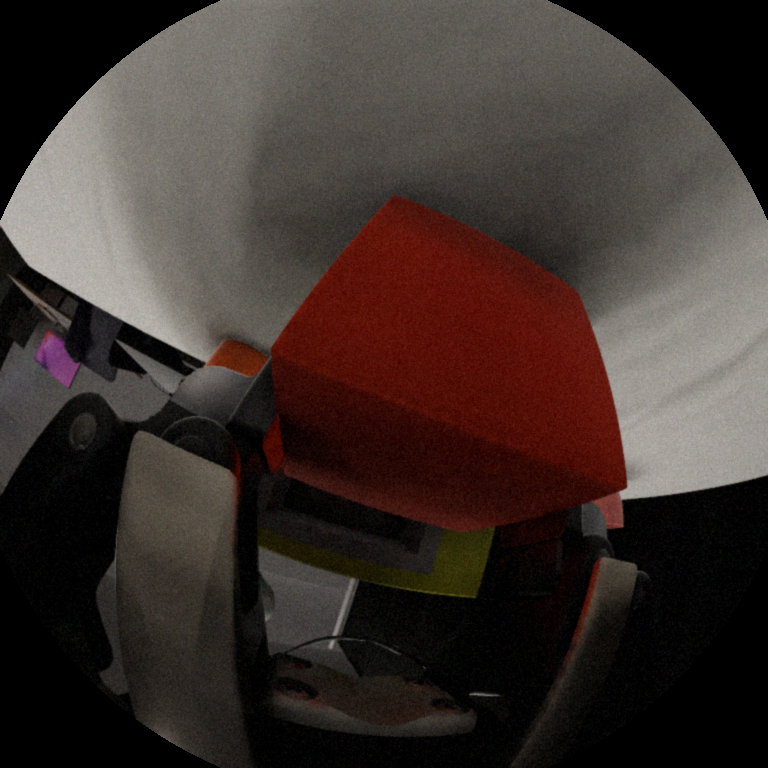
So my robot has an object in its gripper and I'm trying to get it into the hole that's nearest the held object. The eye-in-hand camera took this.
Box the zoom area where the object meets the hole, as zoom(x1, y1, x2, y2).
zoom(200, 250, 590, 640)
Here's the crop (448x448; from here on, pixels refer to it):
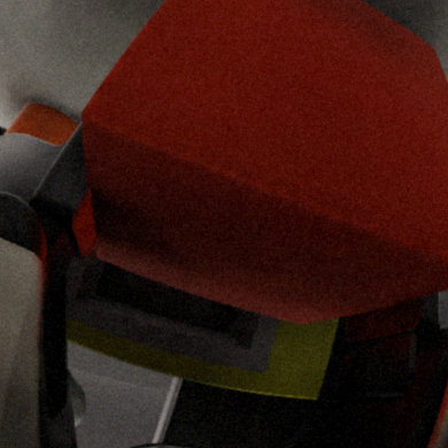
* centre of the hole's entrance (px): (188, 244)
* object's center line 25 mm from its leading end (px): (270, 156)
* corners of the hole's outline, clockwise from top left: (134, 139), (289, 190), (250, 349), (76, 297)
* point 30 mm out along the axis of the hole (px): (202, 229)
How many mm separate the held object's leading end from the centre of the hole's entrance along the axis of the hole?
Unclear from nearly end-on: about 7 to 18 mm. A side view would help.
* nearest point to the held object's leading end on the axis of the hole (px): (194, 237)
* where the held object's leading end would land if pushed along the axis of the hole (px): (219, 215)
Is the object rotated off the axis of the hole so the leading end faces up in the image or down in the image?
down
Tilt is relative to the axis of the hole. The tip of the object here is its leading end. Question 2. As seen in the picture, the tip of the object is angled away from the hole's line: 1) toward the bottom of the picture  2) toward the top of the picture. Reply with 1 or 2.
1
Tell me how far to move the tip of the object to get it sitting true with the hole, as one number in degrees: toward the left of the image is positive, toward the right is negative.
-7°
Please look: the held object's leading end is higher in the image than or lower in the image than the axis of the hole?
higher
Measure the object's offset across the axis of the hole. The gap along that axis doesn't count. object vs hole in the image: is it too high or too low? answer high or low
high
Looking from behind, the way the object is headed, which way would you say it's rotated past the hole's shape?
Clockwise.
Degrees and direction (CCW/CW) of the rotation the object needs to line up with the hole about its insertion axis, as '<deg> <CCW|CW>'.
2 CCW
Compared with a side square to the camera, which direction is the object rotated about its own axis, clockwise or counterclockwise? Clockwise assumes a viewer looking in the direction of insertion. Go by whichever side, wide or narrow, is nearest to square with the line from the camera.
counterclockwise
